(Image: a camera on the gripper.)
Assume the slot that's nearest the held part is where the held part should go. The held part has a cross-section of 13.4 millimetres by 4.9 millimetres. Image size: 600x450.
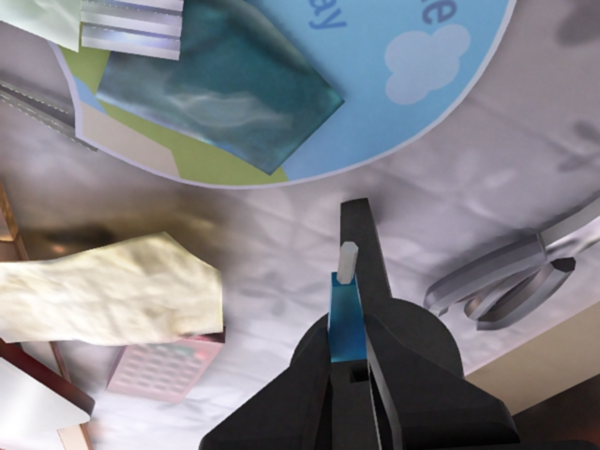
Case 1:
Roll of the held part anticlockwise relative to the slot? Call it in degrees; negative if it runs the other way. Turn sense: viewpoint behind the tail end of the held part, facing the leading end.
-1
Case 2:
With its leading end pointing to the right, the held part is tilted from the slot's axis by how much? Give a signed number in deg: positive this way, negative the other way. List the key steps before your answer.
Leading end at (348, 354)
50 mm back along its center line: (344, 253)
If it were straight, that would be at (304, 259)
The difference has a component of 38.4 px to the right
At about 3.95 px/mm, that's 38.4 / 3.95 = 9.7 mm
Its tail end leans asin(9.7 / 50) = 11° that way, so its leading end points to the left
Final answer: -11
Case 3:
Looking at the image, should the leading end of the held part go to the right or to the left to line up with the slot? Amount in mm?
Right, 5.0 mm
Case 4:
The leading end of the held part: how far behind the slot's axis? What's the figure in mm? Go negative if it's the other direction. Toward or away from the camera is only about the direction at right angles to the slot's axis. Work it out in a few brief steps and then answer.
Leading end at (348, 354), slot at (371, 370)
Gap along the axis ≈ 27.1 mm
Pushed straight in, it lands at (365, 393)
Its miss has a component of 18.6 px toward the viewer
Scale that way ≈ 2.62 px/mm
Offset = 18.6 / 2.62 = 7.1 mm
Final answer: -7.1
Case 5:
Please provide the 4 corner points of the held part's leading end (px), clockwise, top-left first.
(326, 348), (369, 347), (370, 360), (326, 362)
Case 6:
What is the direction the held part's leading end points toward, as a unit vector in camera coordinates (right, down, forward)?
[0.08, 0.66, 0.74]
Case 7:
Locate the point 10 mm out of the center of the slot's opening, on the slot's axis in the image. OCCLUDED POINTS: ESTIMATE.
(365, 356)
